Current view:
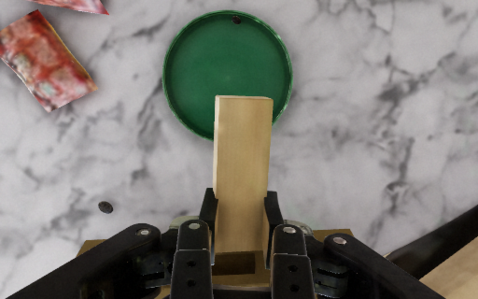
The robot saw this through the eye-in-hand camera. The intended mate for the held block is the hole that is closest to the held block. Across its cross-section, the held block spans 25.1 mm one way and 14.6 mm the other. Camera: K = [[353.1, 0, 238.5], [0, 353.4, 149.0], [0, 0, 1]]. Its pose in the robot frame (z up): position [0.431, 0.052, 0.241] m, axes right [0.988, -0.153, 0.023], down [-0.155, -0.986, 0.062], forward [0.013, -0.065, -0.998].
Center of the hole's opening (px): (230, 264)
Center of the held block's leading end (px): (236, 244)
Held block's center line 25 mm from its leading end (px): (238, 199)
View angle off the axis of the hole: 50.0°
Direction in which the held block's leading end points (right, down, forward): [-0.05, 0.97, 0.22]
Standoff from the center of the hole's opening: 10.1 mm
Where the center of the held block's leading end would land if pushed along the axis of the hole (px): (237, 260)
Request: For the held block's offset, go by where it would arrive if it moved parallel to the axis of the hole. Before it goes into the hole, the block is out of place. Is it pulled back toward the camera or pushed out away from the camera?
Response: Pushed out
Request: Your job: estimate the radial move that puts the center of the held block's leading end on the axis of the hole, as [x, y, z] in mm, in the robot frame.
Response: [-3.5, -0.4, 2.3]
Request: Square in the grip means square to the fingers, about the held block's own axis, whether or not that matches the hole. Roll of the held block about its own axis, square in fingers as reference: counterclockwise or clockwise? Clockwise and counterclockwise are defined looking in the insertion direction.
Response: Counterclockwise
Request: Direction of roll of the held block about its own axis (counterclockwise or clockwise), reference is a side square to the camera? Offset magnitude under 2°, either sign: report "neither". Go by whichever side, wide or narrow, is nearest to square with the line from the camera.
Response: Counterclockwise
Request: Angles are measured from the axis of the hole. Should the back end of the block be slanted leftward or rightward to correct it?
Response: It should be slanted leftward.
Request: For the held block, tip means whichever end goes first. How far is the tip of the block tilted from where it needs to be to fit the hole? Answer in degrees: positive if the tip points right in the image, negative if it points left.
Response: -4.9°
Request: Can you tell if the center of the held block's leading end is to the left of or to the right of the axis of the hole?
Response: Right
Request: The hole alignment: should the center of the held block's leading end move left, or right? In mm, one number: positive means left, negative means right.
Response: 3.5
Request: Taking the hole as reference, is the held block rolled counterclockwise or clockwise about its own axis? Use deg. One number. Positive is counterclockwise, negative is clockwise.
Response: 8.8
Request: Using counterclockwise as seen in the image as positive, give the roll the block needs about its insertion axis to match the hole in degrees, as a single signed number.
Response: -8.8
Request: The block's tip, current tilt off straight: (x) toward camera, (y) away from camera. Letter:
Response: x
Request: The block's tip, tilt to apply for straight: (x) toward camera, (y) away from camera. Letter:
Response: y
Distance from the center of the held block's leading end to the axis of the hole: 4.2 mm
